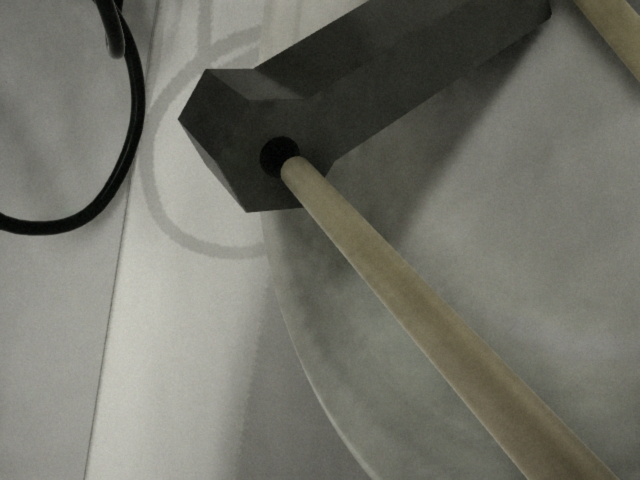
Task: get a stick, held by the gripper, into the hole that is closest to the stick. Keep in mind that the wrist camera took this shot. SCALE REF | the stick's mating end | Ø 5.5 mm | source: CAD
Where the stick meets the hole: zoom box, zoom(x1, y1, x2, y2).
zoom(220, 100, 380, 260)
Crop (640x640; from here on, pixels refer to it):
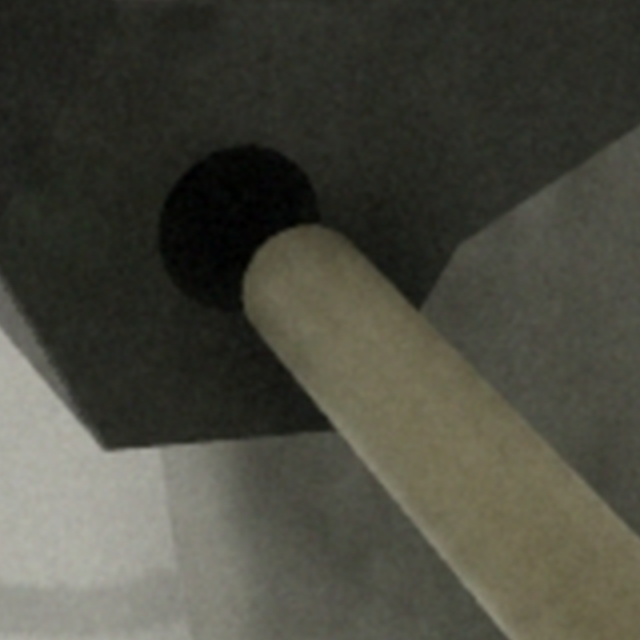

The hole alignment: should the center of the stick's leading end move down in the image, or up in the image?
Up

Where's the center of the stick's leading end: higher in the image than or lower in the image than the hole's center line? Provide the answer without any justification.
Lower

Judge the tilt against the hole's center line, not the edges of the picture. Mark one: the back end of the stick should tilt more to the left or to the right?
right

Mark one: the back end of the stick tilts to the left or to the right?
left
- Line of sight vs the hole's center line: 26 deg
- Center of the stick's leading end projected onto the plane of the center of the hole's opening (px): (290,273)
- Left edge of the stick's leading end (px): (238,289)
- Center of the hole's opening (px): (239,229)
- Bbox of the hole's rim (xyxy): [158, 145, 320, 311]
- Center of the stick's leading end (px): (300,282)

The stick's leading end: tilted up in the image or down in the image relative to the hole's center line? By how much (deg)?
Up, 1 deg
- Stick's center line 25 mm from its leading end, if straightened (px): (554,498)
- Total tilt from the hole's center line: 4 deg
